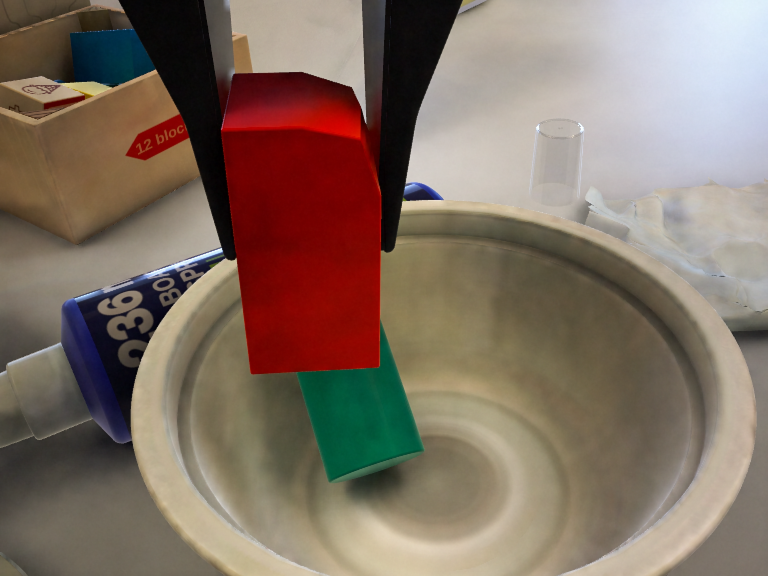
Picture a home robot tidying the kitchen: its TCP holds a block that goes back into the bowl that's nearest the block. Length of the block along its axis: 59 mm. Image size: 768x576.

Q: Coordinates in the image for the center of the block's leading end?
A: [314, 331]
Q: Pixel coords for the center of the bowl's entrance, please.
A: [435, 349]
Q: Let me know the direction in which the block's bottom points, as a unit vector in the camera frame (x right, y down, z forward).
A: [-0.01, 0.81, 0.58]
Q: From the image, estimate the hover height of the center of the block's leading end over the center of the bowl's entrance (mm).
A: 15
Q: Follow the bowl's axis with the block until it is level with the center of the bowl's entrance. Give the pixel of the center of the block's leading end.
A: [321, 378]
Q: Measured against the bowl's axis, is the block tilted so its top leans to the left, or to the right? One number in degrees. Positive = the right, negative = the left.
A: 3
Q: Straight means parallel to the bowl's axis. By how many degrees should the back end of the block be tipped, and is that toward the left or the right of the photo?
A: 3°, toward the left.
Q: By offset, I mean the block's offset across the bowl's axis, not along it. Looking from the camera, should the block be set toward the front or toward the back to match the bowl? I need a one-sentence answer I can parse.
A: It should be set toward the back.
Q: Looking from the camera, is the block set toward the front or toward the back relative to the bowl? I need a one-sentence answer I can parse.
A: It is set toward the front.
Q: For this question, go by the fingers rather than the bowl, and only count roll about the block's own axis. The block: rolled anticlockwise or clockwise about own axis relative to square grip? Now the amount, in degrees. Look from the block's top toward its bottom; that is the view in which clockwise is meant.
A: 1 degree clockwise
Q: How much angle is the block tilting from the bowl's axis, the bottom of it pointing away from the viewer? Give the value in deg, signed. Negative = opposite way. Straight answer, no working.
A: -1
